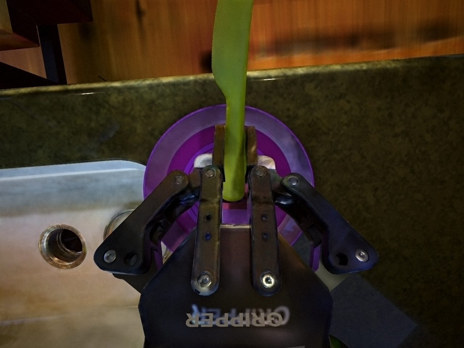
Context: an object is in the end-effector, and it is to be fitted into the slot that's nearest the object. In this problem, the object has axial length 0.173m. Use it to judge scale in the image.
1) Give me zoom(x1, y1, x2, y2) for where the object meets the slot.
zoom(180, 130, 280, 230)
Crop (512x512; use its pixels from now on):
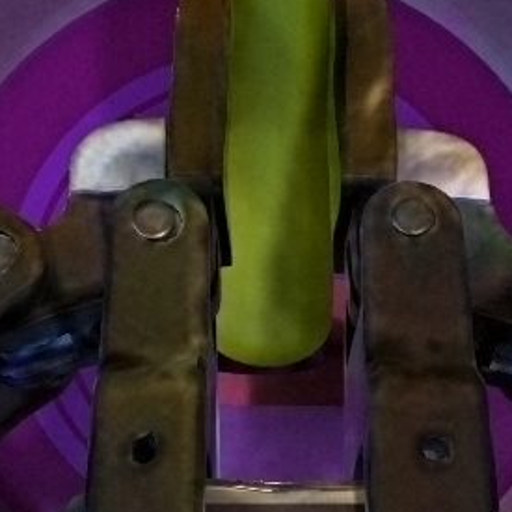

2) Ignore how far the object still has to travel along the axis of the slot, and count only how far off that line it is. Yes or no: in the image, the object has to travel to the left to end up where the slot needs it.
Yes

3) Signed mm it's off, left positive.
-1.9 mm

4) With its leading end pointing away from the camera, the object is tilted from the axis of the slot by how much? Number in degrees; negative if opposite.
-7

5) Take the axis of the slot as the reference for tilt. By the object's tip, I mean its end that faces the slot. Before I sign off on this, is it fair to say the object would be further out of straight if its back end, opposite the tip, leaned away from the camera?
Yes

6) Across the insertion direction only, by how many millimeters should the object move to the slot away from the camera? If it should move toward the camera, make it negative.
+2.8 mm

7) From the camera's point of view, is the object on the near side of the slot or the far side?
The near side.

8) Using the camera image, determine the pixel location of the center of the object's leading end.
[265, 362]

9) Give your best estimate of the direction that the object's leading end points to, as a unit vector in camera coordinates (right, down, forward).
[-0.04, 0.84, 0.55]

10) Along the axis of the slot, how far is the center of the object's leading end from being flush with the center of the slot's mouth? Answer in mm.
0.2 mm

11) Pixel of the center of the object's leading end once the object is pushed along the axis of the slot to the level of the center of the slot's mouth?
[265, 362]

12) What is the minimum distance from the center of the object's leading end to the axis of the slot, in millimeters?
3.4 mm
